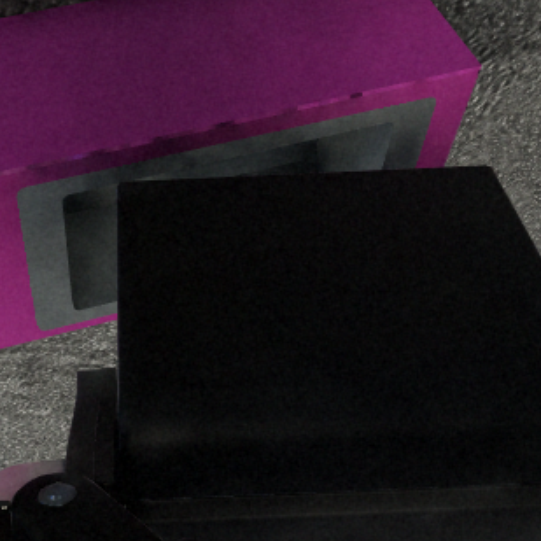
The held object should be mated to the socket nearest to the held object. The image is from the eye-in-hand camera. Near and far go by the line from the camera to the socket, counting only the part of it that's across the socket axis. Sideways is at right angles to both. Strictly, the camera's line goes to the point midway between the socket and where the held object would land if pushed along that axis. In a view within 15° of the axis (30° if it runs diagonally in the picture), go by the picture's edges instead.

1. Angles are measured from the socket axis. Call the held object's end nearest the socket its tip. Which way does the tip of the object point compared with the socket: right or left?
Right
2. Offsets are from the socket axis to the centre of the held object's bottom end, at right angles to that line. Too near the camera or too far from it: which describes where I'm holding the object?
Too near the camera.
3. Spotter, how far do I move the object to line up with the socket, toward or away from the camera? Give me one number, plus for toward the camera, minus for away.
-6 mm
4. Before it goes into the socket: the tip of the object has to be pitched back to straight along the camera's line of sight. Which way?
Toward the lens
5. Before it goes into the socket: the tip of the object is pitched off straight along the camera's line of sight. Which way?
Away from the lens
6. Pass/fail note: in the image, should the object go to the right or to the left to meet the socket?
To the left
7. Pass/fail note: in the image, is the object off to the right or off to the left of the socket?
Off to the right
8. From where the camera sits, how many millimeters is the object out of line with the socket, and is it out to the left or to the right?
10 mm, to the right
